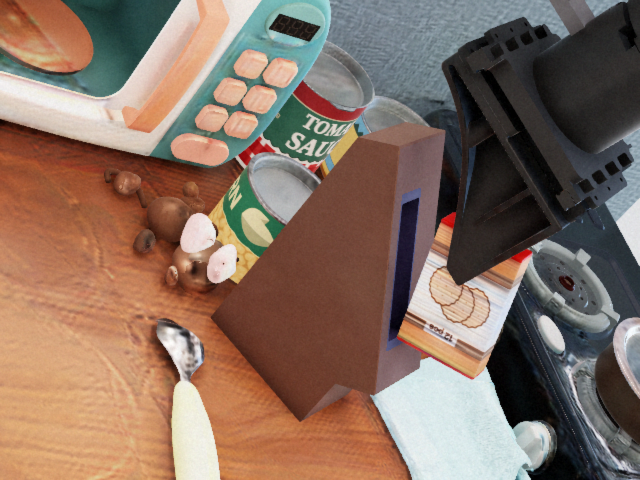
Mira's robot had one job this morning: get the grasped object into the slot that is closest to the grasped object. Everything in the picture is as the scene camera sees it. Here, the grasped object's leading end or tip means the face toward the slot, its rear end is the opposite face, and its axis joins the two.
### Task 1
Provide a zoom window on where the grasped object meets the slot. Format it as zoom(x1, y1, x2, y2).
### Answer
zoom(320, 160, 610, 450)
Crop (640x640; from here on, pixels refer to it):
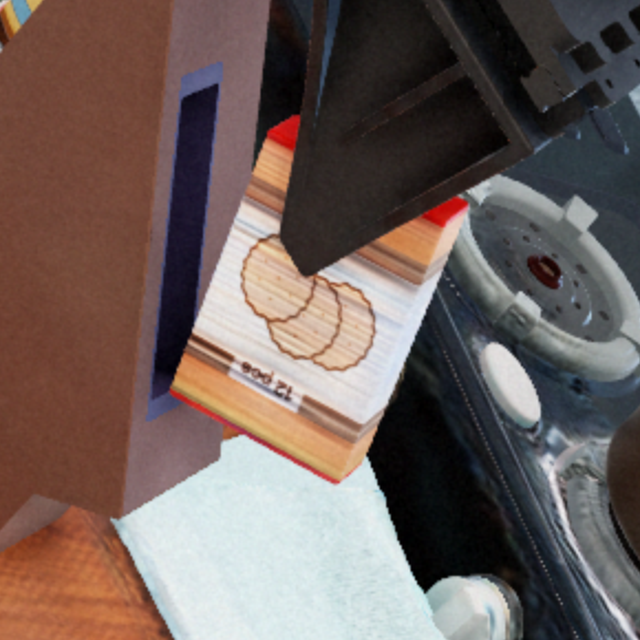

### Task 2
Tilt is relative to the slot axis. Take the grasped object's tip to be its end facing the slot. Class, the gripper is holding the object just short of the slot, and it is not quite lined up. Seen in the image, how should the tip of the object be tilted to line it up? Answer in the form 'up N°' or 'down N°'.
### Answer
down 13°

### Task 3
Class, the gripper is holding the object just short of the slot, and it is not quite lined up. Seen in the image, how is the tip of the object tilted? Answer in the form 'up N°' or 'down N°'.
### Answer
up 13°

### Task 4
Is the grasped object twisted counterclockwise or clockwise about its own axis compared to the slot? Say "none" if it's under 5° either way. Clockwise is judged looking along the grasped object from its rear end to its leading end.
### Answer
none

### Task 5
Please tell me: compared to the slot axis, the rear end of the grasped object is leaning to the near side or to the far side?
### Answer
Far side

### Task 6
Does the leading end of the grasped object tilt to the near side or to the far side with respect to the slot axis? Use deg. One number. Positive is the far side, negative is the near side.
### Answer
-9

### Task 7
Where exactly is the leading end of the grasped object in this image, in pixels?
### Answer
(230, 254)

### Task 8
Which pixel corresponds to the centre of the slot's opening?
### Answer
(184, 242)

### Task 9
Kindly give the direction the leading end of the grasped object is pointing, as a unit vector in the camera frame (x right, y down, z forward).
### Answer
[-0.83, -0.45, 0.33]

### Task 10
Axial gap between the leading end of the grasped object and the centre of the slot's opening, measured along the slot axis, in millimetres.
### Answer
12.6 mm

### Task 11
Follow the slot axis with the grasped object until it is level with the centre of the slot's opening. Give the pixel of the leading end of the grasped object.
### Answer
(185, 242)

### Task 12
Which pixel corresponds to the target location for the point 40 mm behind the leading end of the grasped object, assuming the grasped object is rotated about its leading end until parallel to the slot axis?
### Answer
(379, 294)

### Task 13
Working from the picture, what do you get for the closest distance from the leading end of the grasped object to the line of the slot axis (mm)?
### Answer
0.2 mm
